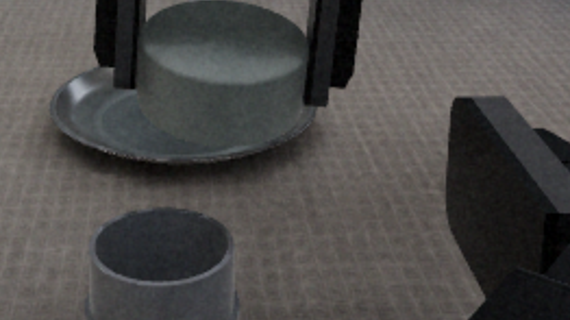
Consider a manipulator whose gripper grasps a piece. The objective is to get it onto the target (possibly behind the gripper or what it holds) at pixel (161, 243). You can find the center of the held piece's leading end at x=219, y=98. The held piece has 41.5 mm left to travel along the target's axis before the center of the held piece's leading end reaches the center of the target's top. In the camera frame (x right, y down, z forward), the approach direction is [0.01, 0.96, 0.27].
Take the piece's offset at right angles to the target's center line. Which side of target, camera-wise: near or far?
Far.
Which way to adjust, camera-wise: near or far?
Near.
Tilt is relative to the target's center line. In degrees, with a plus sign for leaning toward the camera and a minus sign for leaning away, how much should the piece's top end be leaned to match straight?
-10°
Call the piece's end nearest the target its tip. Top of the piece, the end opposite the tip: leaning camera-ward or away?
Camera-ward
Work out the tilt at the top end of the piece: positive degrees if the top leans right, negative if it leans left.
+4°
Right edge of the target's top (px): x=234, y=243
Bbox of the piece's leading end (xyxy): [136, 57, 301, 147]
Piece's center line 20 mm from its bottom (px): x=224, y=43
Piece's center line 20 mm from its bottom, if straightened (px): x=219, y=38
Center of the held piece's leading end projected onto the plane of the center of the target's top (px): x=218, y=217
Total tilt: 10°
